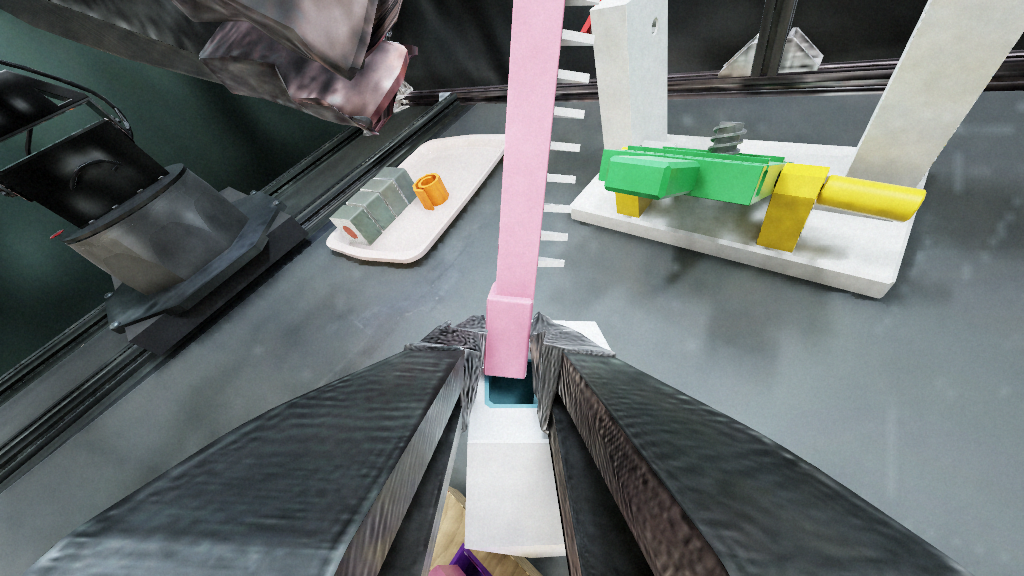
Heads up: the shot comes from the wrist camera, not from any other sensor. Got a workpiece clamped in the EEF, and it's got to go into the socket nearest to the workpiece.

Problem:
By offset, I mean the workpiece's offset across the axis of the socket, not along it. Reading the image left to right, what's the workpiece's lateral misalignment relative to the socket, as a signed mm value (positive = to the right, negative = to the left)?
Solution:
-3 mm
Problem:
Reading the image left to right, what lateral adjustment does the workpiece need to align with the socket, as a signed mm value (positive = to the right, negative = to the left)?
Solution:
+3 mm
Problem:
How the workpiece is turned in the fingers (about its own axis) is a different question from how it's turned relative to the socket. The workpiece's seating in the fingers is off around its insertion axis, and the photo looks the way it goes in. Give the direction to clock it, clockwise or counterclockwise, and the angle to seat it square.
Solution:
counterclockwise, 5°
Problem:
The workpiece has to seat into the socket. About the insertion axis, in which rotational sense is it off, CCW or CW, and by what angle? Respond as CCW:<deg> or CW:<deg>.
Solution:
CW:9
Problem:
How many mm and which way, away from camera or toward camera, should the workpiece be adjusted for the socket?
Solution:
3 mm toward the camera.
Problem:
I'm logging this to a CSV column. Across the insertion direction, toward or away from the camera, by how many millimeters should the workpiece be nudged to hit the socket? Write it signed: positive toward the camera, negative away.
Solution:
3
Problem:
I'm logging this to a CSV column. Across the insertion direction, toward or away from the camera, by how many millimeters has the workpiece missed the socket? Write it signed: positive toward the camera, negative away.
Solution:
-3
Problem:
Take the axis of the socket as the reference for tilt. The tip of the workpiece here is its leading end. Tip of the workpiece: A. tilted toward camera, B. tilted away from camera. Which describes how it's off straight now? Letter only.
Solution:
A
